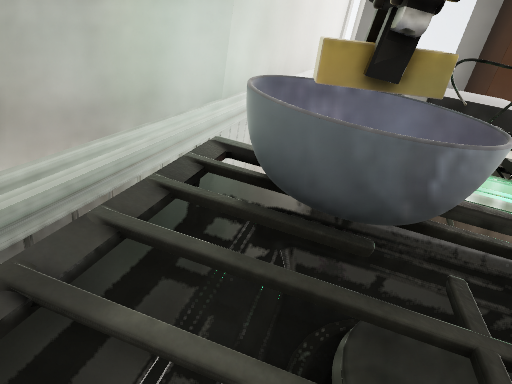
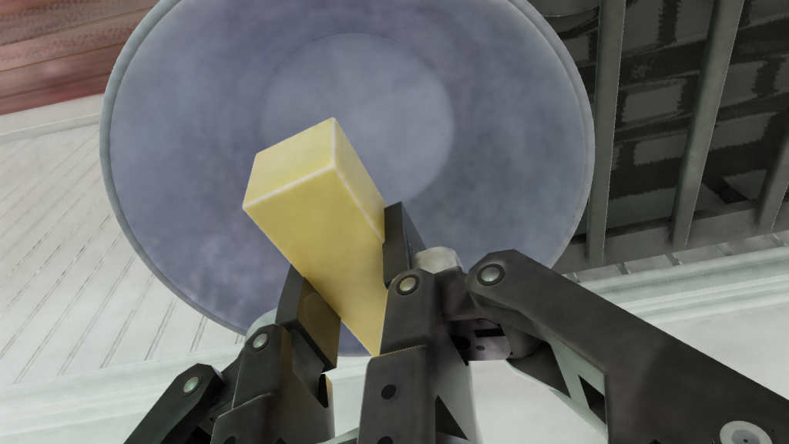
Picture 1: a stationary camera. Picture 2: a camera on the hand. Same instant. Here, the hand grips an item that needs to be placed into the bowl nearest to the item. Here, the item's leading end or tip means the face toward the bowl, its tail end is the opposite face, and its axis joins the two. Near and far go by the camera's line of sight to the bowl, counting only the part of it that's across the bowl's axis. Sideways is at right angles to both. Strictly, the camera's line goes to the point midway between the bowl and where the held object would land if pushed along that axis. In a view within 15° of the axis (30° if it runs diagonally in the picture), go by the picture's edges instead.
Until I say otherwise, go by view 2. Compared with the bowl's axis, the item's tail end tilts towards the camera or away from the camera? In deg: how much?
Away, 1 deg

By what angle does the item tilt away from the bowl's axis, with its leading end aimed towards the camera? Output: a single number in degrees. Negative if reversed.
+1

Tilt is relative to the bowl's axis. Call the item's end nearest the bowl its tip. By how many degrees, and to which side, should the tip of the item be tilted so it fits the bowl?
3° to the right

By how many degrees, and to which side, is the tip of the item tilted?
3° to the left
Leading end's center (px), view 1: (373, 87)
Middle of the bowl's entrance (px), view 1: (369, 103)
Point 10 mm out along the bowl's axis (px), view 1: (374, 88)
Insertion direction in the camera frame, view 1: [-0.16, 0.88, 0.45]
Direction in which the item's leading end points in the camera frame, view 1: [-0.11, 0.87, 0.48]
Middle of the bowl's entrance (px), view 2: (358, 210)
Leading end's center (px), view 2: (357, 228)
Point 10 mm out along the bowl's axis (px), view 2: (358, 227)
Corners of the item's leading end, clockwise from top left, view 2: (254, 153), (334, 114), (434, 284), (374, 308)
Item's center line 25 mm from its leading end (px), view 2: (362, 281)
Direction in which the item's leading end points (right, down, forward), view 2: [-0.11, -0.63, 0.77]
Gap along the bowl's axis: 10 mm
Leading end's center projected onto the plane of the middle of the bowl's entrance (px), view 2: (358, 211)
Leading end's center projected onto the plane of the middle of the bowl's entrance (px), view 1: (369, 102)

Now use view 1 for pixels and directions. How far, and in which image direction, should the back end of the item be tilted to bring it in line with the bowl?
2° to the right
